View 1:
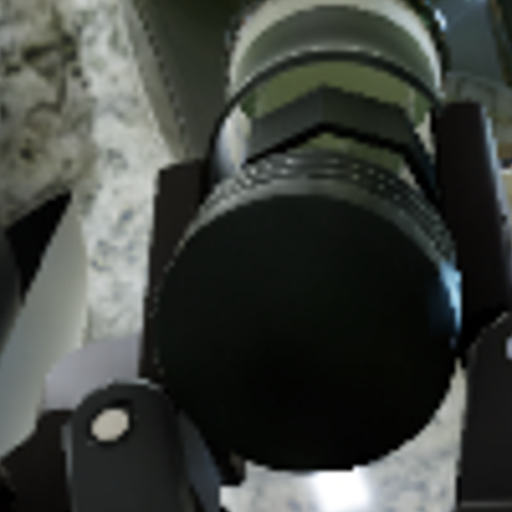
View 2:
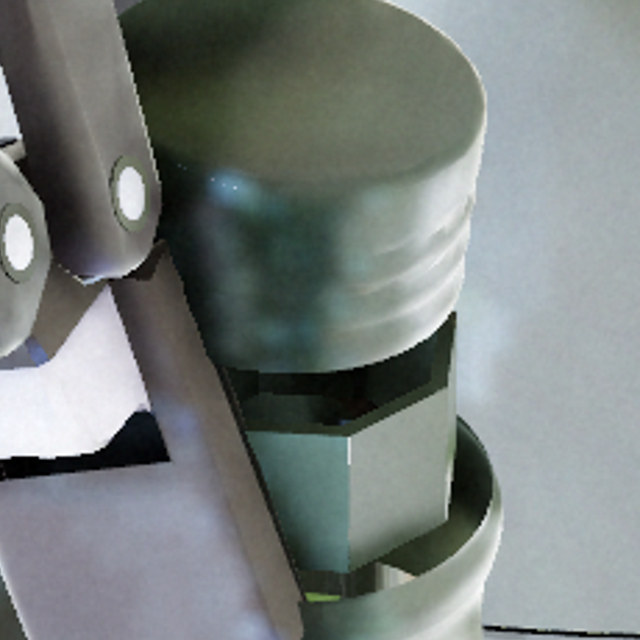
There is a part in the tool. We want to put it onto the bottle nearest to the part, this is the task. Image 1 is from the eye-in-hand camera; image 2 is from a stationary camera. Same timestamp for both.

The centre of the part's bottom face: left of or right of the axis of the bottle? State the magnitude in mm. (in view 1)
1.7 mm left
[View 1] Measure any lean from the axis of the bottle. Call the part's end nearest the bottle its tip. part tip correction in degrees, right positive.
-5
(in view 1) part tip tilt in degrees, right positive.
5
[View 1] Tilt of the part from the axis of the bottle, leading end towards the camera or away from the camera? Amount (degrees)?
4° away
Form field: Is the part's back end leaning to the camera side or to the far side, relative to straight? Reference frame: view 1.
The back end leans 4° to the camera side.
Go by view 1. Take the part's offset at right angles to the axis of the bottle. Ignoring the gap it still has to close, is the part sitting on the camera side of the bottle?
No
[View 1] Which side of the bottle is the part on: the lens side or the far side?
the far side
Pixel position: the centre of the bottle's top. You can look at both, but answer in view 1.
(334, 227)
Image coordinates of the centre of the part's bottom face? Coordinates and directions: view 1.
(319, 282)
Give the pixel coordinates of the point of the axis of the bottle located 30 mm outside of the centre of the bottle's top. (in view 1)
(334, 354)
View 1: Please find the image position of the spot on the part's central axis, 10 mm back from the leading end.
(310, 316)
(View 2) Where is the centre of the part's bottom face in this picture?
(265, 260)
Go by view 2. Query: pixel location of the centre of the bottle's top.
(300, 341)
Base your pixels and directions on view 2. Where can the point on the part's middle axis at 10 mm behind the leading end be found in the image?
(278, 154)
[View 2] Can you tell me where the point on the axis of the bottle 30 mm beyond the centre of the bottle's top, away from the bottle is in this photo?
(298, 22)
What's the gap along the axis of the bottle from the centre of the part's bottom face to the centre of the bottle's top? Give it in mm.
5.1 mm
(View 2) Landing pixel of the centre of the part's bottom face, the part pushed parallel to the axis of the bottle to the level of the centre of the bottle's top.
(266, 312)
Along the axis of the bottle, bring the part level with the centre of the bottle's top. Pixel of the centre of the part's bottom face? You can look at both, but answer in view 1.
(319, 262)
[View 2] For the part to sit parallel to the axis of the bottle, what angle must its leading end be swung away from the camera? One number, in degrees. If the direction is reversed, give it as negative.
+2
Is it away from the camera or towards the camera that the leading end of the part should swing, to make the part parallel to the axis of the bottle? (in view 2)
Away
